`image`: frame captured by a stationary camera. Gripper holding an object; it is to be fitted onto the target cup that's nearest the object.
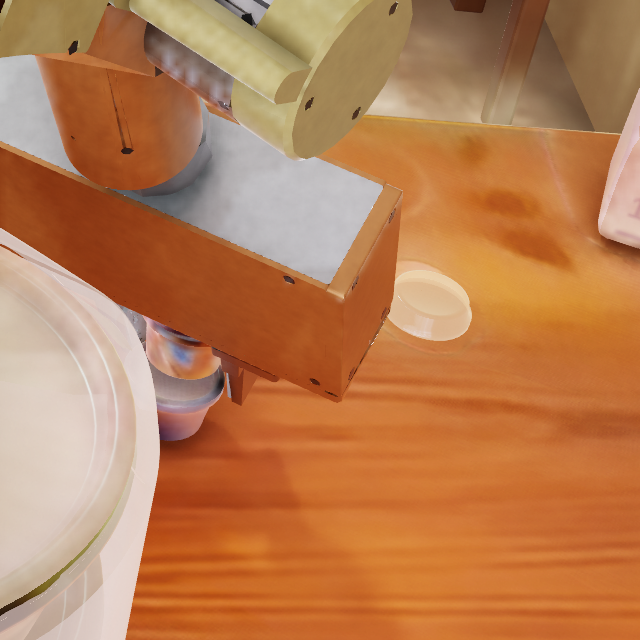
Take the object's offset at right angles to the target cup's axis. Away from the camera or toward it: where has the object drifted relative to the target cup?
Away from it
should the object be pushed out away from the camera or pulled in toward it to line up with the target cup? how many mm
pulled in toward the camera, 4.2 mm
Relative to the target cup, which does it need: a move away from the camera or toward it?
toward
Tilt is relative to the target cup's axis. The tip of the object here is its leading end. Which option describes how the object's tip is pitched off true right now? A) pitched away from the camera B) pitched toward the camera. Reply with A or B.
B
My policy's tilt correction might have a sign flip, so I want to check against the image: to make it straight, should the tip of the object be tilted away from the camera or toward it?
The tip should be tilted away from the camera.
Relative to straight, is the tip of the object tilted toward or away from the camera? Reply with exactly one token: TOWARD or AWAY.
TOWARD
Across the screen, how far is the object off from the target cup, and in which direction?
1.8 mm to the right
